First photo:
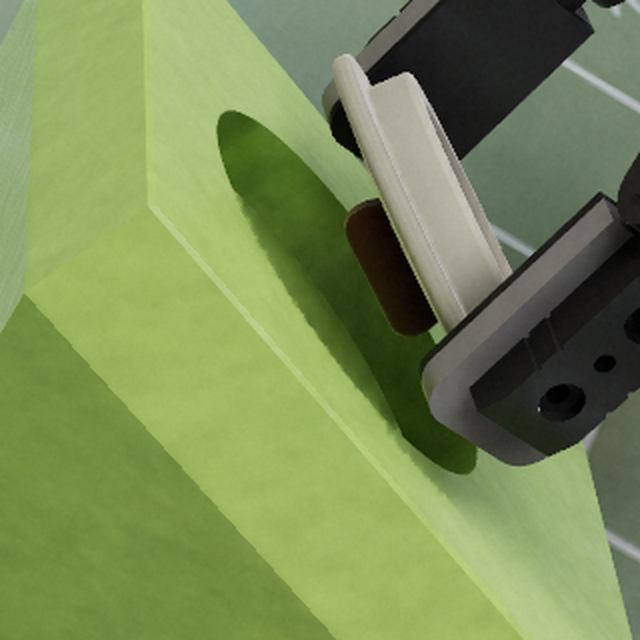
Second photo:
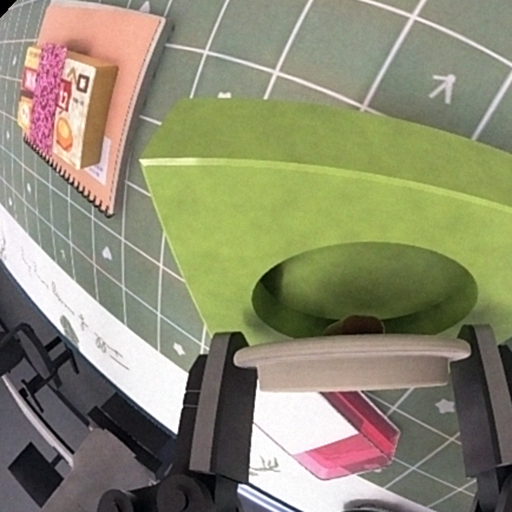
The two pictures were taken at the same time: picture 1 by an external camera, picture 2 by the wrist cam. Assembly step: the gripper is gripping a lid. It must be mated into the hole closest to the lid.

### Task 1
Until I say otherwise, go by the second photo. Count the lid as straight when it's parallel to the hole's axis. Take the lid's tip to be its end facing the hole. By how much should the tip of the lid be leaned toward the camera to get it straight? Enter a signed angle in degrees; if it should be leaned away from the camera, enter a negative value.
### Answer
-12.2°
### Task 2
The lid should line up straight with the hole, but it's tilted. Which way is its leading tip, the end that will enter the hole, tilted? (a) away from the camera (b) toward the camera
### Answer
b
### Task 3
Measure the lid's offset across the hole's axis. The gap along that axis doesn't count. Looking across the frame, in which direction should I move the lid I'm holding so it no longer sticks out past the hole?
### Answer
To the right.
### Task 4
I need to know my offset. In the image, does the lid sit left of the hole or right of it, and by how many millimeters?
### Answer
Left of it, 4.0 mm
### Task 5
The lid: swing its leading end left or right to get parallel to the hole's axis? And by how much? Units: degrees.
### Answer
Right, 1.0°
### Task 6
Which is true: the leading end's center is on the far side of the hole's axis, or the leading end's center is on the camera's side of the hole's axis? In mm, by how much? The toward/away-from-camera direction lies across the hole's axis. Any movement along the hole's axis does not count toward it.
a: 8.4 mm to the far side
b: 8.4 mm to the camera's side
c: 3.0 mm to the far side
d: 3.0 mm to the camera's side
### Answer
d
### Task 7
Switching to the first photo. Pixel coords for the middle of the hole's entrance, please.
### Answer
(349, 291)
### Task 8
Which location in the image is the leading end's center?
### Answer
(367, 279)
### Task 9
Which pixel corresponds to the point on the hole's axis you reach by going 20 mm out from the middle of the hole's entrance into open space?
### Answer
(462, 213)
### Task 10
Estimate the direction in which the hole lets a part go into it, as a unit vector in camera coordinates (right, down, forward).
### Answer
[-0.81, 0.55, 0.18]
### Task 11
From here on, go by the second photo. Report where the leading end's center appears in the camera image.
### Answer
(351, 321)
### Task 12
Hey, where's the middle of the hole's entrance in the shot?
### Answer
(365, 310)
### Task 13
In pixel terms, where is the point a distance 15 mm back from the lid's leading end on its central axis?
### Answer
(353, 377)
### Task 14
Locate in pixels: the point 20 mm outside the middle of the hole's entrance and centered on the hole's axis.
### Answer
(368, 381)
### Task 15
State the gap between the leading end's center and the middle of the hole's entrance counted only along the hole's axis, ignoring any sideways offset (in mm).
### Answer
4.3 mm
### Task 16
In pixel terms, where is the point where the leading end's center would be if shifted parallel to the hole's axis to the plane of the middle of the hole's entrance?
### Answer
(350, 306)
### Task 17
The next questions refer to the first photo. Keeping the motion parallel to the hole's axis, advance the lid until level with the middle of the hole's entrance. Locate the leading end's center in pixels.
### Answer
(343, 296)
